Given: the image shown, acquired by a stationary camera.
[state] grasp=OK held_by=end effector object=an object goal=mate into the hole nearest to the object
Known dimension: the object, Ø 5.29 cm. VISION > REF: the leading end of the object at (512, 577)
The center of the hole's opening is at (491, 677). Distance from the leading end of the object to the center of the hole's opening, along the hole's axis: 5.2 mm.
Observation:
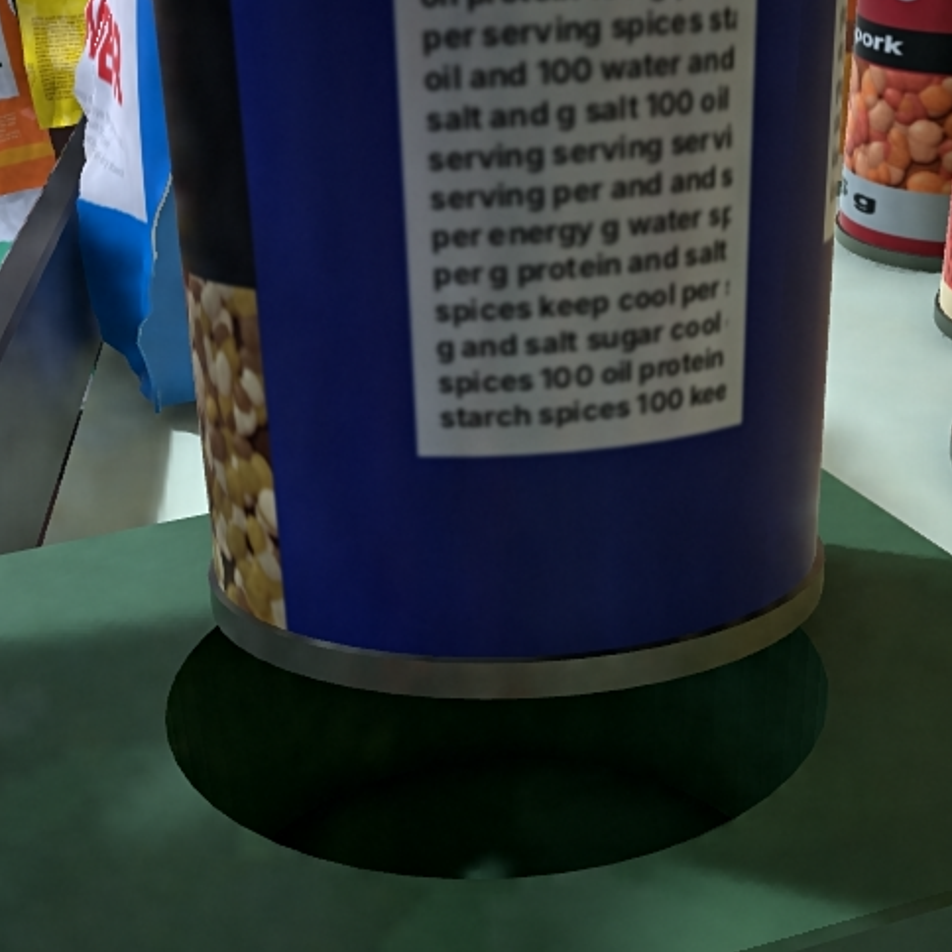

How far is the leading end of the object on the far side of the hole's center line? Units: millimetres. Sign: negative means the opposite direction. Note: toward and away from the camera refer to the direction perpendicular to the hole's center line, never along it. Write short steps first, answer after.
Bottom at (512, 577), hole at (491, 677)
Gap along the axis ≈ 5.2 mm
Pushed straight in, it lands at (514, 628)
Its miss has a component of 48.0 px farther from the camera
Scale that way ≈ 5.67 px/mm
Offset = 48.0 / 5.67 = 8.5 mm
=> +8.5
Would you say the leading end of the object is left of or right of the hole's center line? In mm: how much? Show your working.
Bottom at (512, 577), hole at (491, 677)
Gap along the axis ≈ 5.2 mm
Pushed straight in, it lands at (514, 628)
Its miss has a component of 24.7 px right
Scale that way ≈ 11.43 px/mm
Offset = 24.7 / 11.43 = 2.2 mm
=> right, 2.2 mm
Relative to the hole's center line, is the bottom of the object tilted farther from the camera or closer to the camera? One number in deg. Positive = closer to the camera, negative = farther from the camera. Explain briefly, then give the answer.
Bottom at (512, 577)
30 mm back along its center line: (502, 222)
If it were straight, that would be at (499, 232)
The difference has a component of 13.6 px farther from the camera
At about 3.46 px/mm, that's 13.6 / 3.46 = 3.9 mm
Its back end leans asin(3.9 / 30) = 7° that way, so its bottom points closer to the camera
=> +7
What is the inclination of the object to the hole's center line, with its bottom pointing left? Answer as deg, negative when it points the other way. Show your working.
Bottom at (512, 577)
30 mm back along its center line: (502, 222)
If it were straight, that would be at (499, 232)
The difference has a component of 4.0 px right
At about 12.69 px/mm, that's 4.0 / 12.69 = 0.3 mm
Its back end leans asin(0.3 / 30) = 1° that way, so its bottom points left
=> +1
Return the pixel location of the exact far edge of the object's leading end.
(506, 490)
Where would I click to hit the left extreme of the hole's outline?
(168, 692)
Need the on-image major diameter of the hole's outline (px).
662 px
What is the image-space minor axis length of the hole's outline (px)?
343 px
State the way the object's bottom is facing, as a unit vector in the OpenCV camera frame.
[0.06, 0.90, 0.42]
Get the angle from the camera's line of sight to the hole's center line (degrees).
59°
